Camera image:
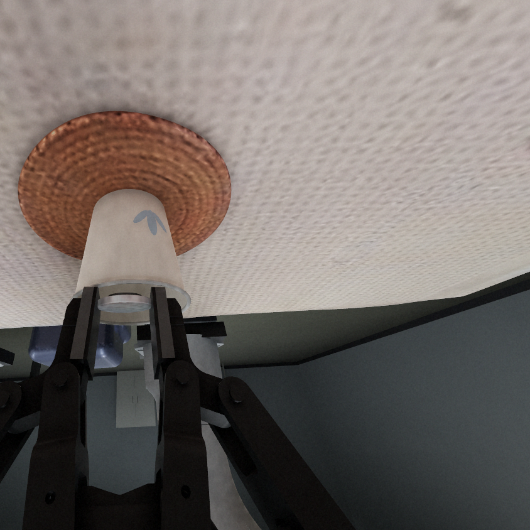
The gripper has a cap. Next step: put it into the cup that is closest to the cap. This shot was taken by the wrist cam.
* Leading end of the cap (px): [124, 296]
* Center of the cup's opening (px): [131, 308]
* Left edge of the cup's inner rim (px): [73, 309]
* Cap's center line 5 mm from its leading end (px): [124, 306]
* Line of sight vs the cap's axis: 76.8°
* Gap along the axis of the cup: 2.4 mm
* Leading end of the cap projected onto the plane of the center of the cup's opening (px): [124, 292]
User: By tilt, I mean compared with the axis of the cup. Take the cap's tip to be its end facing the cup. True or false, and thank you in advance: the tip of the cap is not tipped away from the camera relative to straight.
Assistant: True
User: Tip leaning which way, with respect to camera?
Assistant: Toward the camera.
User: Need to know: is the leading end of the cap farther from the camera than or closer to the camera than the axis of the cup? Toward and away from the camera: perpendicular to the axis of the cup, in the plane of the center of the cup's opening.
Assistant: Closer
